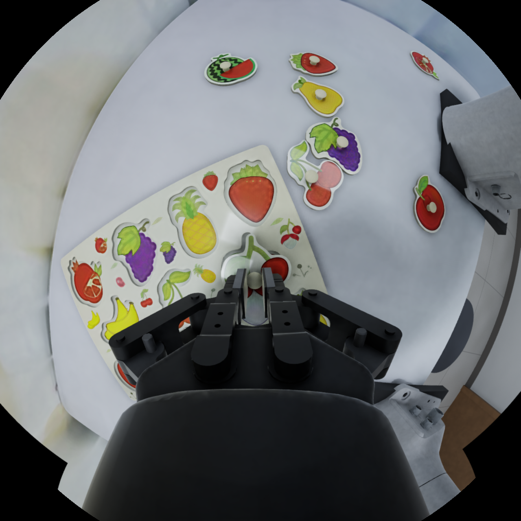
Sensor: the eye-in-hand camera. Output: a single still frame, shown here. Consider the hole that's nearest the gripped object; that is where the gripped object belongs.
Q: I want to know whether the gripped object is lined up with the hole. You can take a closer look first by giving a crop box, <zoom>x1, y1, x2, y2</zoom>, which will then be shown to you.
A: <zoom>180, 190, 350, 360</zoom>
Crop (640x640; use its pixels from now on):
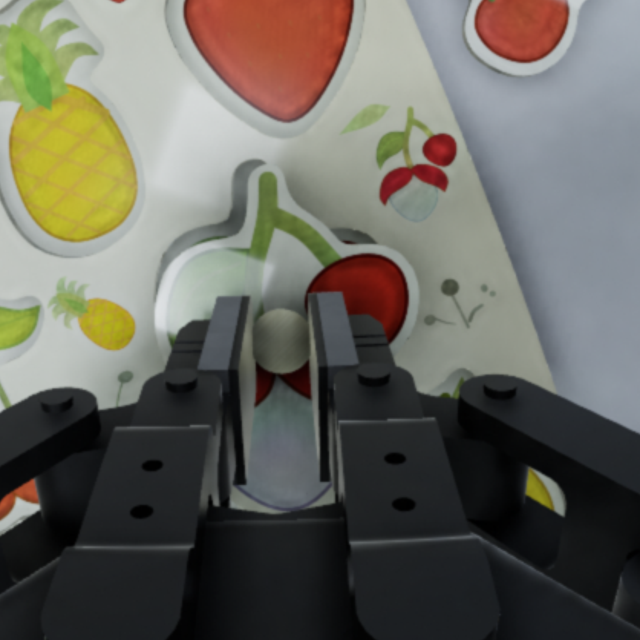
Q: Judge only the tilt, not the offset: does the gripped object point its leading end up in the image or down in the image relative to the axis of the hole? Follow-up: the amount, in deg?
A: Down, 5°
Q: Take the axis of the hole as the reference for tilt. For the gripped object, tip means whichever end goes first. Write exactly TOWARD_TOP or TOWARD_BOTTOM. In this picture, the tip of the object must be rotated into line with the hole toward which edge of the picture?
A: TOWARD_TOP
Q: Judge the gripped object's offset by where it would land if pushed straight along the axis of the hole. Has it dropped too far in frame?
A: Yes
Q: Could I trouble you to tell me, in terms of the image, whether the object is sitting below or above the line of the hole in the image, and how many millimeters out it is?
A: Below, 1 mm
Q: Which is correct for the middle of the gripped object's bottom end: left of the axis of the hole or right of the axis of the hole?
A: Right
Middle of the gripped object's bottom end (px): (275, 349)
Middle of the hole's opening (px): (262, 323)
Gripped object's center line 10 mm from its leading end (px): (274, 355)
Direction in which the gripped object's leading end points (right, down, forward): [-0.01, -0.02, 1.00]
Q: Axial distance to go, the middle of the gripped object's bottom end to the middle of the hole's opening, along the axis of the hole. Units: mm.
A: Hard to tell when looking along the axis: roughly 16 to 36 mm. A look from the side would help.
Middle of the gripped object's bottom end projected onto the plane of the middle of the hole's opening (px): (277, 326)
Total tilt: 5°
